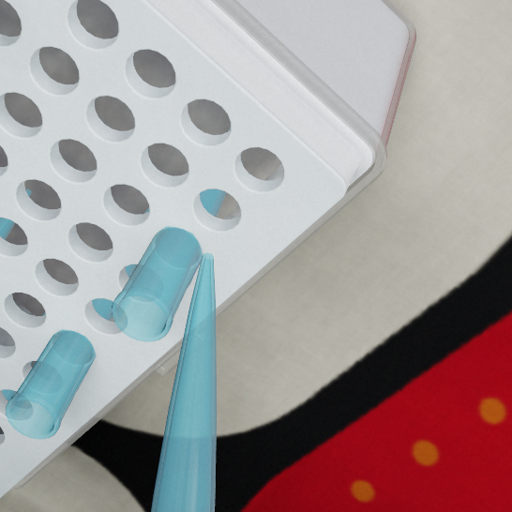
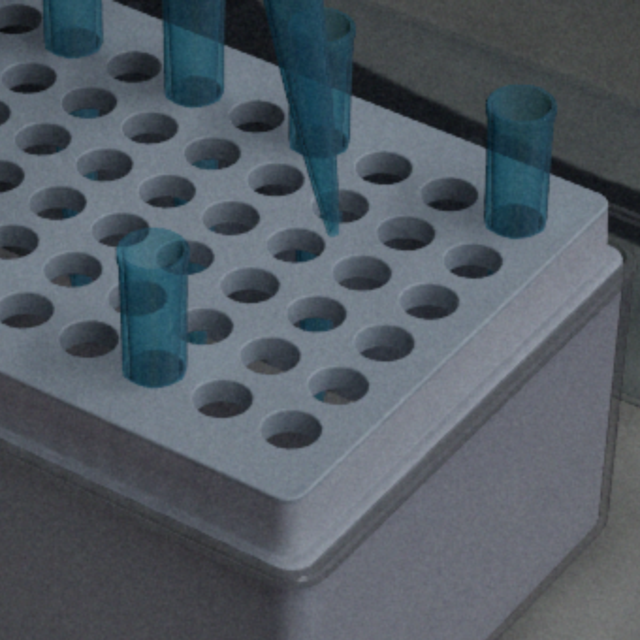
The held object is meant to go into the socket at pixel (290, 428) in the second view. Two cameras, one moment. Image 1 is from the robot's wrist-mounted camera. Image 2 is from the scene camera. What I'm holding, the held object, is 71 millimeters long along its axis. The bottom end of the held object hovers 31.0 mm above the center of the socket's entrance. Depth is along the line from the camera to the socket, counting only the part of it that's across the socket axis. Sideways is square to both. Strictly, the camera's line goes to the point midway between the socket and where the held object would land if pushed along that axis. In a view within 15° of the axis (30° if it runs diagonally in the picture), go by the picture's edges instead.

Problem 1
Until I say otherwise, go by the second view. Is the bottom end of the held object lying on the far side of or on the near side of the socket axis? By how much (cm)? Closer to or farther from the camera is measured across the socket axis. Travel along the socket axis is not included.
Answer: near side, 0.03 cm

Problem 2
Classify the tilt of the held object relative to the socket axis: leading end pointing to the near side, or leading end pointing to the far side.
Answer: far side

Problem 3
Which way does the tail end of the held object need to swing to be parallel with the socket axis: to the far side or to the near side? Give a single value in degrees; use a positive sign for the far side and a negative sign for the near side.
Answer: +12

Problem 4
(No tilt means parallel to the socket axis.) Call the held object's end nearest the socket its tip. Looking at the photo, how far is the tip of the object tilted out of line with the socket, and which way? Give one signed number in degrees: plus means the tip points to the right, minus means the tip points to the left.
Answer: 7°

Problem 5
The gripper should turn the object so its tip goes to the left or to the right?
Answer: So the tip goes to the left.

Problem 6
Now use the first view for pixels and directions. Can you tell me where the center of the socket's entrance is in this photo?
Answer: [258, 170]

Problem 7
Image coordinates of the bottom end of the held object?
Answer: [207, 257]

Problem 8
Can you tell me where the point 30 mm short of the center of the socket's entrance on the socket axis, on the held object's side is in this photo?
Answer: [205, 282]

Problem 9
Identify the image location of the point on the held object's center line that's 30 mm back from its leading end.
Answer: [189, 440]

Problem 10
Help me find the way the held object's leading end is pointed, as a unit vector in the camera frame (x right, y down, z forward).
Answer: [0.01, -0.74, 0.67]

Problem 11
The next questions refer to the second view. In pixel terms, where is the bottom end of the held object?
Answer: [333, 232]

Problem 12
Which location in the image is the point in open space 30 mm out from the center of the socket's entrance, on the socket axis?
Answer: [292, 237]

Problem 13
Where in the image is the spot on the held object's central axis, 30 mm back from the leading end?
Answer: [303, 61]

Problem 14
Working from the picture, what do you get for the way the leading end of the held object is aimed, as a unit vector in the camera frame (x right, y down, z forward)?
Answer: [0.15, 0.62, 0.77]

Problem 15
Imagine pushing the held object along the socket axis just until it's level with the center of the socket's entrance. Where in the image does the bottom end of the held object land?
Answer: [329, 430]

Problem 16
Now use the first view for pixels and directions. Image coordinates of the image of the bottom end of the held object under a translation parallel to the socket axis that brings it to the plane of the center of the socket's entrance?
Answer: [263, 142]

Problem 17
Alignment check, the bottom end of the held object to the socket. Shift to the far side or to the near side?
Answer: far side

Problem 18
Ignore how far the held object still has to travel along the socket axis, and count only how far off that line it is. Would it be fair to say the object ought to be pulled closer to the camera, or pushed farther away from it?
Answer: pushed
